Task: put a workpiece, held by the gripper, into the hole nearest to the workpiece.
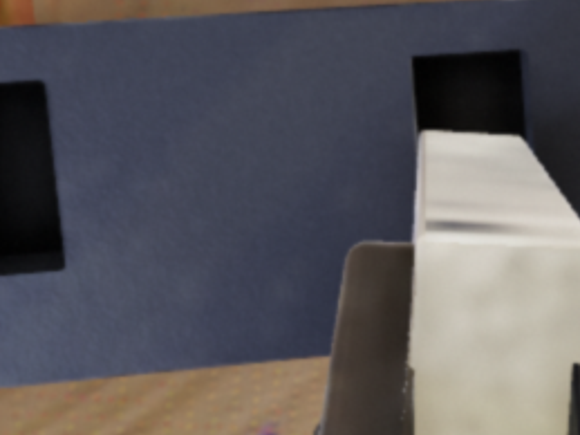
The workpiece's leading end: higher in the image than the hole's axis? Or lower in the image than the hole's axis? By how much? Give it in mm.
10.1 mm lower
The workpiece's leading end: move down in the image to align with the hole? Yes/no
No
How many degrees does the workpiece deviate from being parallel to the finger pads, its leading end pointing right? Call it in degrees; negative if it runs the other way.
-2
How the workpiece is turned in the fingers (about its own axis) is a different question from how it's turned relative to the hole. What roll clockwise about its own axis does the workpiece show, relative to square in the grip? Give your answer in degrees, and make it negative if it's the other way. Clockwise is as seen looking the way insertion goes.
+1
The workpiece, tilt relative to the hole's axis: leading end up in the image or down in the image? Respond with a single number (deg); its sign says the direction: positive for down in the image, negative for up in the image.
-1
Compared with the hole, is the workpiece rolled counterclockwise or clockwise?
Clockwise
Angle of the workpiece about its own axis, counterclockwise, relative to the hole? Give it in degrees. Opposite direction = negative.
-8
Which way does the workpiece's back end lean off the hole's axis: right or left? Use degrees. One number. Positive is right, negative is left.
+1
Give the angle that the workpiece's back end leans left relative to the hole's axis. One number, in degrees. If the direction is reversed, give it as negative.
-1
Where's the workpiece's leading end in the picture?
(465, 216)
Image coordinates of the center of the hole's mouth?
(475, 144)
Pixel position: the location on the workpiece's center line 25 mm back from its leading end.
(473, 256)
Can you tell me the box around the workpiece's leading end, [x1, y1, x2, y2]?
[409, 129, 522, 300]
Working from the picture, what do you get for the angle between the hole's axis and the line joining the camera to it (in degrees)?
7
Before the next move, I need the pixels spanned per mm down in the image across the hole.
6.5
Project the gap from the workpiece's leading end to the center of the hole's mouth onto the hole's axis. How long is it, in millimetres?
Unclear when looking along the axis: roughly 0 to 15 mm. A look from the side would help.
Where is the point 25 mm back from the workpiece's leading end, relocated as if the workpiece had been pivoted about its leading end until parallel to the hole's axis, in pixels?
(471, 251)
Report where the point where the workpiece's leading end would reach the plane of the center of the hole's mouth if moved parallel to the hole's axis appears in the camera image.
(465, 210)
